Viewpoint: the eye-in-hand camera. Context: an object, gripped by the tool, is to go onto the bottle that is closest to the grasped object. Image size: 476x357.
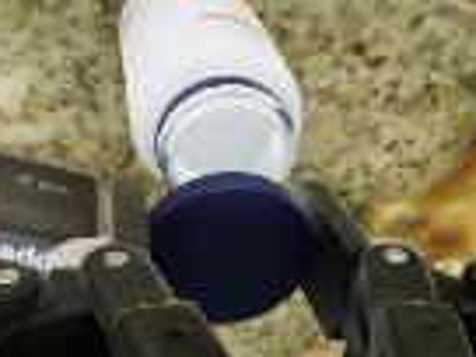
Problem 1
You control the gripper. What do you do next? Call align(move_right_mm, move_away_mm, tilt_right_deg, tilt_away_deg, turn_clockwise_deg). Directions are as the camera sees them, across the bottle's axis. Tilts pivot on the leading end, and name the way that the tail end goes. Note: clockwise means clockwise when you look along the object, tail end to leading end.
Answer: align(7.2, 2.5, 1, -1, 0)
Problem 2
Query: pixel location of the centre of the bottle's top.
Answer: [231, 161]
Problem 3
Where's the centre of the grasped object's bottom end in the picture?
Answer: [223, 244]
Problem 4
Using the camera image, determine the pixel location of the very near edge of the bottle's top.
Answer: [215, 107]
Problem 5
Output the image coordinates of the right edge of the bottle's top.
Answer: [291, 143]
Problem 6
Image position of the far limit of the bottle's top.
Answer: [244, 211]
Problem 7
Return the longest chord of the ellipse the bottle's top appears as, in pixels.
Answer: 126 px
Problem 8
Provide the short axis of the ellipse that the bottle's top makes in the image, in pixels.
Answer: 106 px
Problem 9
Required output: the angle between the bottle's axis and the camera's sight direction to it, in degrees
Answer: 33°
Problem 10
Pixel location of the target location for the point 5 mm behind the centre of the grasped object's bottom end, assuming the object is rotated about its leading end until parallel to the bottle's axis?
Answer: [227, 258]
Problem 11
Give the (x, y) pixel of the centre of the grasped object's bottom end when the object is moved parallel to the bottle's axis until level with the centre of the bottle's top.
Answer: [202, 161]
